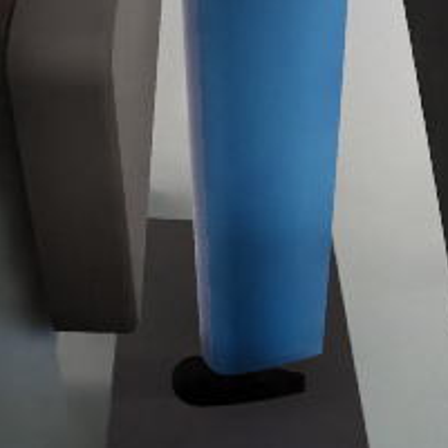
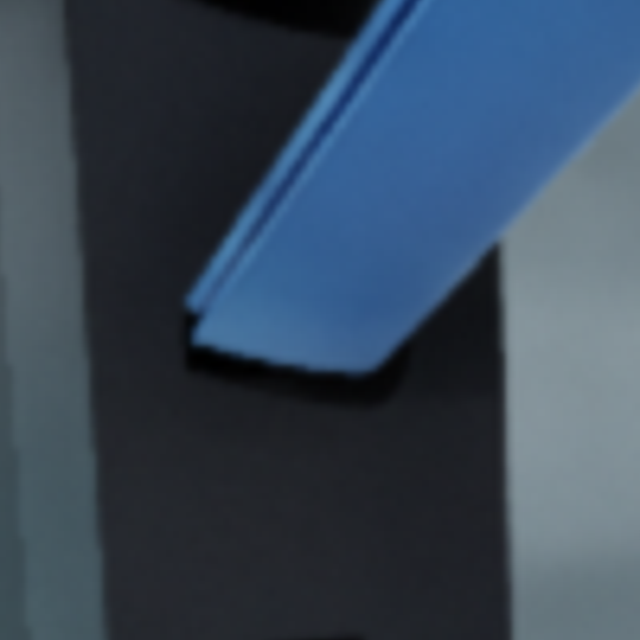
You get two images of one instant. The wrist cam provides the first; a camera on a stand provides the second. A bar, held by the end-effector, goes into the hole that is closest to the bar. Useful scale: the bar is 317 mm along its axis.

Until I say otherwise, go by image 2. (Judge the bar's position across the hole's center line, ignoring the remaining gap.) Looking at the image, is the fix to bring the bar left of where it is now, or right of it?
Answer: The fix is to bring it right.
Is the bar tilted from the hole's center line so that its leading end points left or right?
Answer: left
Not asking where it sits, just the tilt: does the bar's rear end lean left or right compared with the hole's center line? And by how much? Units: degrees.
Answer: 3.2° right
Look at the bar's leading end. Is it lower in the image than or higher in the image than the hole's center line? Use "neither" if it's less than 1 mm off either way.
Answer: higher
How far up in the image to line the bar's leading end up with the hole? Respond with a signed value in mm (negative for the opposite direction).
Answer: -1.6
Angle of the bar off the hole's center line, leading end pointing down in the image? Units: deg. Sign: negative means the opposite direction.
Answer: 22.0
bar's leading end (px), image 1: (261, 345)
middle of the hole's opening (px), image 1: (238, 381)
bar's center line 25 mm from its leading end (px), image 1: (262, 216)
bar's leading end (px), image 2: (292, 316)
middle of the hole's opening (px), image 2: (299, 337)
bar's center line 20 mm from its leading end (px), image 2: (394, 188)
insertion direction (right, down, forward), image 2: [-0.31, -0.19, 0.93]
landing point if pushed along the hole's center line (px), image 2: (267, 312)
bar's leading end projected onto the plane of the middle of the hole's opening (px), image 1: (257, 391)
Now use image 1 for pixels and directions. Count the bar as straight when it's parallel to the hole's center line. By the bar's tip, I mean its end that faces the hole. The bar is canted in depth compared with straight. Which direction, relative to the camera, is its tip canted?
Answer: Away from the camera
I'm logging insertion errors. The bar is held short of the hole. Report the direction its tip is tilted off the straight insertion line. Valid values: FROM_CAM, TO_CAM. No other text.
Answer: FROM_CAM
